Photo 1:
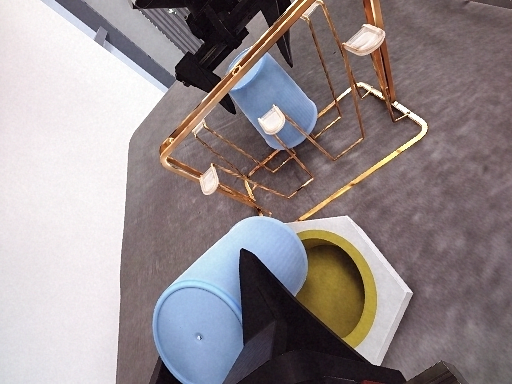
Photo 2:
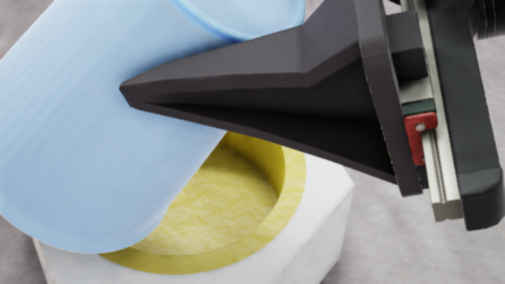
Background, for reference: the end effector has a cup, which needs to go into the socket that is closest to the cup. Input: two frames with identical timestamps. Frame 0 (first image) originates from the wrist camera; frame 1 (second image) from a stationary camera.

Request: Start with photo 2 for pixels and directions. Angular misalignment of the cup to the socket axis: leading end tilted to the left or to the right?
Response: Left
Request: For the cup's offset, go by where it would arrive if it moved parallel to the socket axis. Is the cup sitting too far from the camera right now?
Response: No
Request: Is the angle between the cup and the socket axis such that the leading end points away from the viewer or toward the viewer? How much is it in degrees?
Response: Away, 8 degrees
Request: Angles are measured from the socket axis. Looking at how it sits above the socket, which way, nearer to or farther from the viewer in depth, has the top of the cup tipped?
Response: Toward the viewer
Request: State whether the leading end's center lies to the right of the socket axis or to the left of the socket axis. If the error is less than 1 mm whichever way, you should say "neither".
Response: Left
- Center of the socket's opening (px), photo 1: (312, 286)
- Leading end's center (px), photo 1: (262, 260)
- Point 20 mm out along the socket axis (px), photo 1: (302, 285)
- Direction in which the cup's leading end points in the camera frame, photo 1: [0.31, -0.06, 0.95]
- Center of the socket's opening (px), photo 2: (178, 164)
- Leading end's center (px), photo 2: (72, 150)
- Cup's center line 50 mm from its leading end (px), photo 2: (136, 75)
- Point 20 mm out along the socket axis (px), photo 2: (177, 132)
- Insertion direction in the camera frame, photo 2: [-0.04, 0.64, 0.77]
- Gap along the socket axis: 29.4 mm
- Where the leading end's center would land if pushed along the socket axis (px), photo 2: (81, 197)
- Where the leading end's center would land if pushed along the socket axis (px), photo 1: (278, 263)
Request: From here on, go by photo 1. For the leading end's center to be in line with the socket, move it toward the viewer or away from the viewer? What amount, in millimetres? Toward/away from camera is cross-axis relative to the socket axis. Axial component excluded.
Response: Toward, 38.4 mm
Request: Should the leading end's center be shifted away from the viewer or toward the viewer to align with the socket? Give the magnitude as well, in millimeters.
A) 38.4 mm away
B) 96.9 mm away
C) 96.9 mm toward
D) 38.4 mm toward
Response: D
